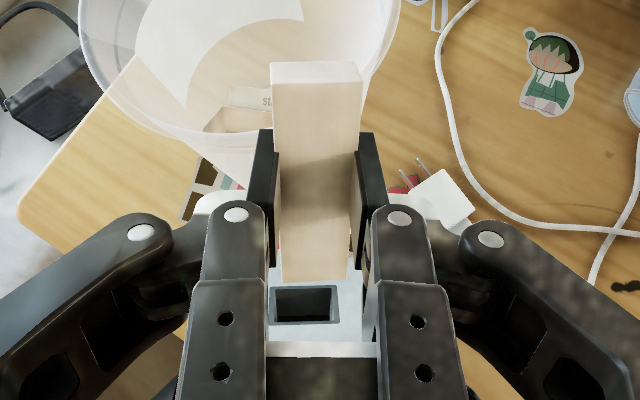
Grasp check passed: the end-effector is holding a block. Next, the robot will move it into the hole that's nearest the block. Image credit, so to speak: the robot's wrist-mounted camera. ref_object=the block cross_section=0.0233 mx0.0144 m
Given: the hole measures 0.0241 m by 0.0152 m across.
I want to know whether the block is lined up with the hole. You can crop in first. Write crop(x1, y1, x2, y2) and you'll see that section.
crop(90, 0, 470, 380)
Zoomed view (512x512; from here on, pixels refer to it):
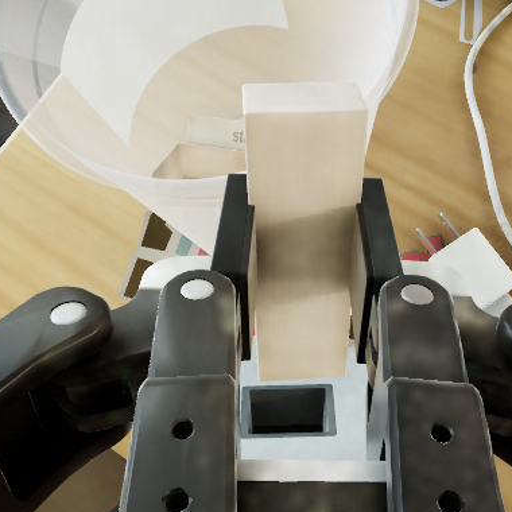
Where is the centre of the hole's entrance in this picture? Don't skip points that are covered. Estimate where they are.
[288, 410]
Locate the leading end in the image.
[299, 359]
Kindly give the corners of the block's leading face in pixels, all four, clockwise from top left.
[256, 343], [338, 338], [345, 377], [258, 383]
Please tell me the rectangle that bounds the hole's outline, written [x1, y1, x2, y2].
[247, 387, 329, 434]
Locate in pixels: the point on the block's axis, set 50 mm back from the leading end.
[301, 205]
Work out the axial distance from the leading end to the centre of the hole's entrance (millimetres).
26.0 mm
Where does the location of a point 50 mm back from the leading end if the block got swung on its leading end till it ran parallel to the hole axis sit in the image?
[303, 223]
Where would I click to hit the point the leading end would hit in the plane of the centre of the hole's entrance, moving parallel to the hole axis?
[298, 408]
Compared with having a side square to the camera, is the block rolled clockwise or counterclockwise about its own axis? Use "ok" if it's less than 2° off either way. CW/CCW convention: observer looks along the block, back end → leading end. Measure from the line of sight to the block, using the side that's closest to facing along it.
Counterclockwise
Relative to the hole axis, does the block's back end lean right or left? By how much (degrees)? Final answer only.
0°
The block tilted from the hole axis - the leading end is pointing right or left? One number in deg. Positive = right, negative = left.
0
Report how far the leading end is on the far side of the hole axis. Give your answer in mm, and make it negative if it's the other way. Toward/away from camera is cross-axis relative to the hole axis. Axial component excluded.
0.5
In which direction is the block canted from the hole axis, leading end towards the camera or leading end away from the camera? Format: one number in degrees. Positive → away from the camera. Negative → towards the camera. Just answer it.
-7
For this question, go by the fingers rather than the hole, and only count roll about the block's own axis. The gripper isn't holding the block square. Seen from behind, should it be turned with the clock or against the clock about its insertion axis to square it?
It should be turned with the clock.
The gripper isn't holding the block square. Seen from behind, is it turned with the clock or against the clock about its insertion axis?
It's turned against the clock.
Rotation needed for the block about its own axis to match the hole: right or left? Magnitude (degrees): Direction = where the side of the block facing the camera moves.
Left, 3°
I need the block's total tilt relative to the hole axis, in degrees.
7°
